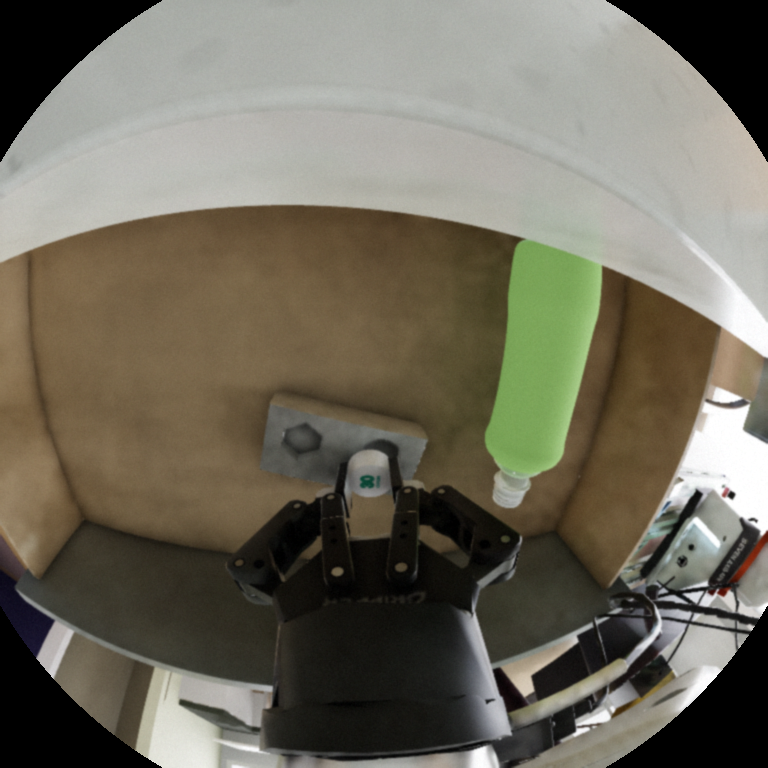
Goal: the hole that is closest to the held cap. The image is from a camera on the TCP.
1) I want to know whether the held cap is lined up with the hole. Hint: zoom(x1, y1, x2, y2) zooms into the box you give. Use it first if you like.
zoom(330, 420, 450, 540)
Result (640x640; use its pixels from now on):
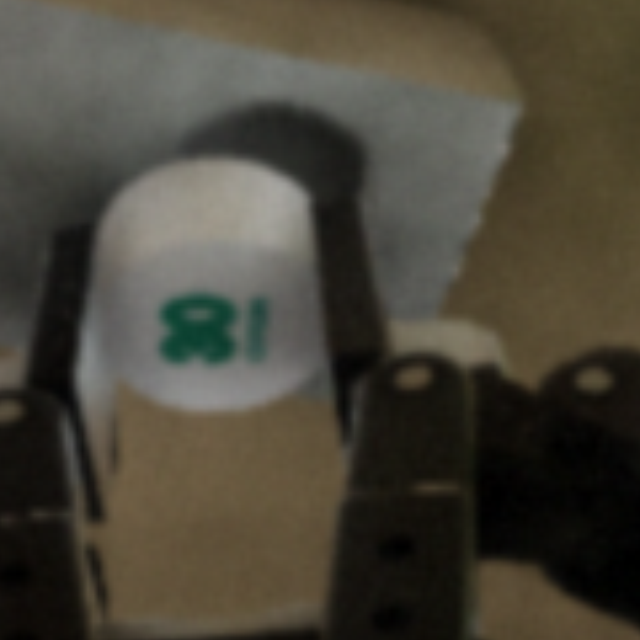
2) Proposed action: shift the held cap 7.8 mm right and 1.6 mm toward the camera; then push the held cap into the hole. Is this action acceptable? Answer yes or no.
No. Tilt the held cap's back end 5° right and 6° toward the camera, pivoting on its leading end. Then make that move, and guide it straight in.
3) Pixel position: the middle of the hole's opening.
[262, 206]
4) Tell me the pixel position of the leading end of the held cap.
[211, 249]
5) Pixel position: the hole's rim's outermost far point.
[282, 299]
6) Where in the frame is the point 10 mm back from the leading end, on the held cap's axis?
[214, 299]
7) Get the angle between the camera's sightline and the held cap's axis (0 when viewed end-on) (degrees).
40
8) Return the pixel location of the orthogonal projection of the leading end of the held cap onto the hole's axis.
[267, 226]
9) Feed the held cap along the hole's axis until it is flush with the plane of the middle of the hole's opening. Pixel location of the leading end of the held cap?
[207, 228]
